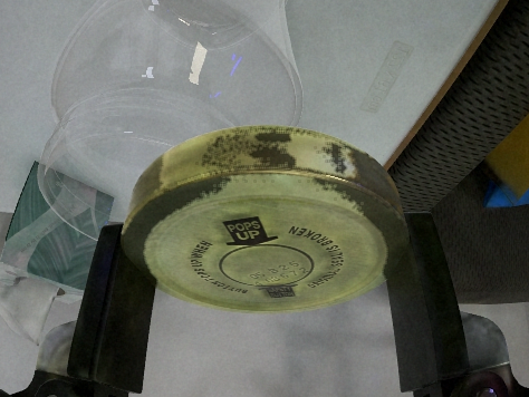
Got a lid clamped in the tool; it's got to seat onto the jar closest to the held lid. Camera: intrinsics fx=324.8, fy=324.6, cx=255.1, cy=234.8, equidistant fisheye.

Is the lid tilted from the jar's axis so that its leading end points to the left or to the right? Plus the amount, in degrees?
right, 1°
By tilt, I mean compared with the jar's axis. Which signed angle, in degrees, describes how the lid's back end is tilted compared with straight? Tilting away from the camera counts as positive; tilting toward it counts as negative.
-6°
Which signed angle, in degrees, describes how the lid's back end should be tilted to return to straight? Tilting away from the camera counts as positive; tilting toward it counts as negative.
+6°
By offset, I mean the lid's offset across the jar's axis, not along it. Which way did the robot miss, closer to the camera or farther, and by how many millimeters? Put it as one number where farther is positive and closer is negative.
-6.9 mm
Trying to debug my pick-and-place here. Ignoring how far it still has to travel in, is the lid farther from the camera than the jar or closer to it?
Closer
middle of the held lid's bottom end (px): (265, 230)
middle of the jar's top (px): (143, 213)
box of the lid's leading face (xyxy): [131, 123, 399, 284]
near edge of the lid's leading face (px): (309, 127)
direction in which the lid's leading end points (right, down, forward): [0.02, -0.85, 0.53]
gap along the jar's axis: 0.46 cm
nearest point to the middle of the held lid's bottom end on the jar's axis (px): (140, 229)
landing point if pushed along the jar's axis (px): (265, 214)
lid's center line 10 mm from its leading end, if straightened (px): (264, 269)
